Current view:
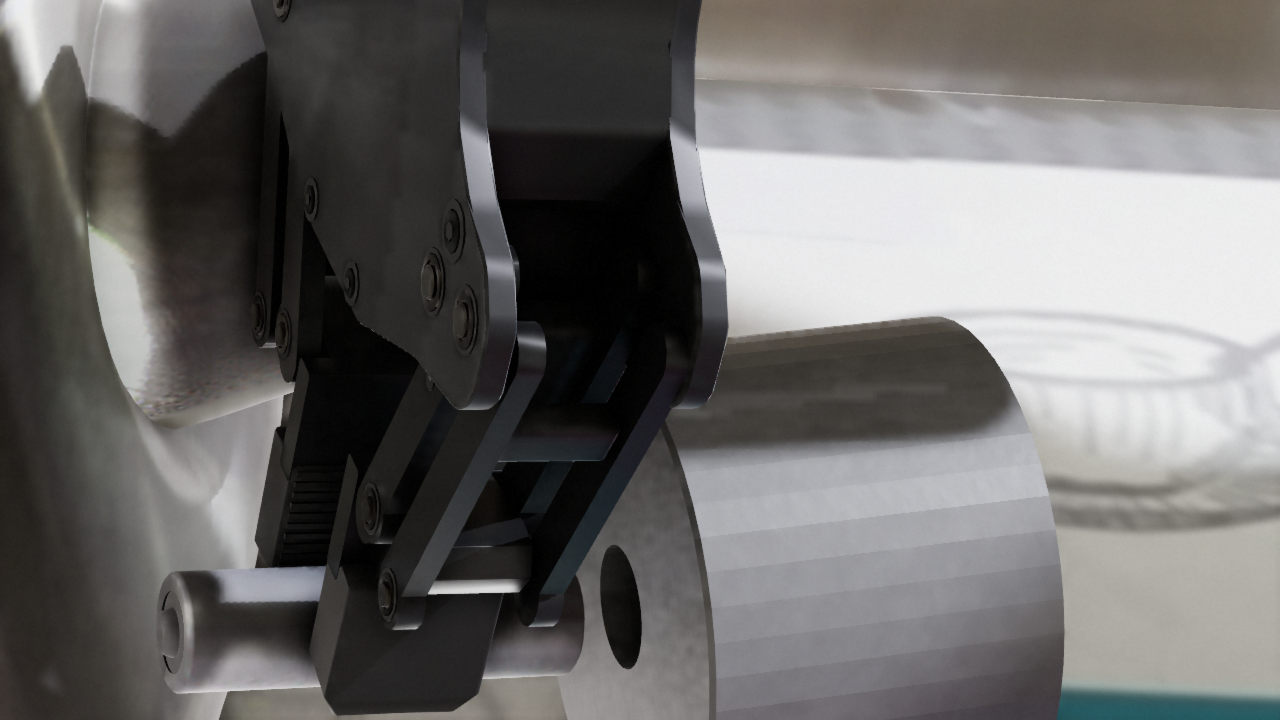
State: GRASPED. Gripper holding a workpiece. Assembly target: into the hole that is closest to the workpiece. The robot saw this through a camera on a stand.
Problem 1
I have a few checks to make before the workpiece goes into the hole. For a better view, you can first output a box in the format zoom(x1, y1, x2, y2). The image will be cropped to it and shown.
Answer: zoom(150, 110, 760, 720)
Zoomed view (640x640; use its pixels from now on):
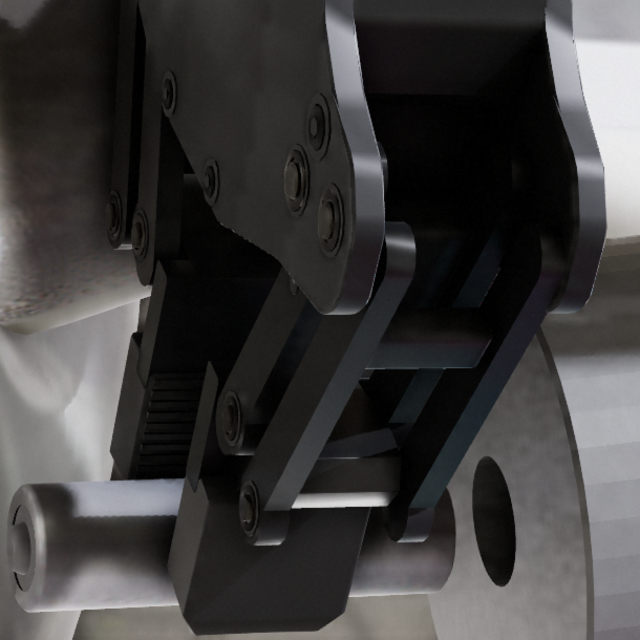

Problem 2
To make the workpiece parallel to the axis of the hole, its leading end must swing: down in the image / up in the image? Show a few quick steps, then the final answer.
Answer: Leading end at (435, 531)
30 mm back along its center line: (174, 541)
If it were straight, that would be at (169, 564)
The difference has a component of 21.9 px up in the image
At about 9.37 px/mm, that's 21.9 / 9.37 = 2.3 mm
Its back end leans asin(2.3 / 30) = 4° that way, so its leading end points down in the image
Final answer: up

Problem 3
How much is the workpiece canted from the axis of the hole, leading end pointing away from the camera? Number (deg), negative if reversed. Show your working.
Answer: If it were straight, the workpiece would be seen about 73° from end-on
It's seen about 68° from end-on
Its back end leans 73 - 68 = 5° toward the camera, so its leading end points away from the camera
Final answer: 5
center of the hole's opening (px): (493, 521)
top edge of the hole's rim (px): (485, 456)
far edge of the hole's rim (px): (473, 524)
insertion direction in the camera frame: [0.94, -0.10, 0.32]
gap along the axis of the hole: 6.9 mm
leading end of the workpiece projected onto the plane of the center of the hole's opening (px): (494, 523)
